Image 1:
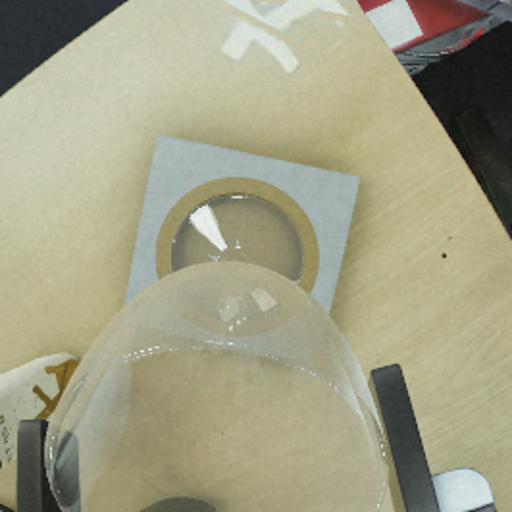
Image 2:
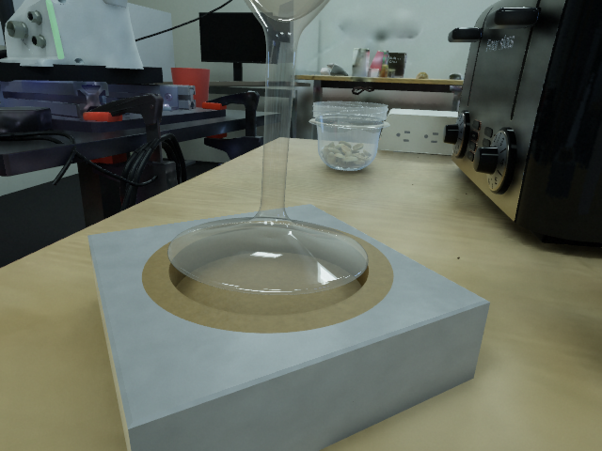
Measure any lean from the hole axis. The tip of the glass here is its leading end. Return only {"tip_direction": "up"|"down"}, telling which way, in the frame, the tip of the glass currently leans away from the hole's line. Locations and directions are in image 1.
{"tip_direction": "up"}
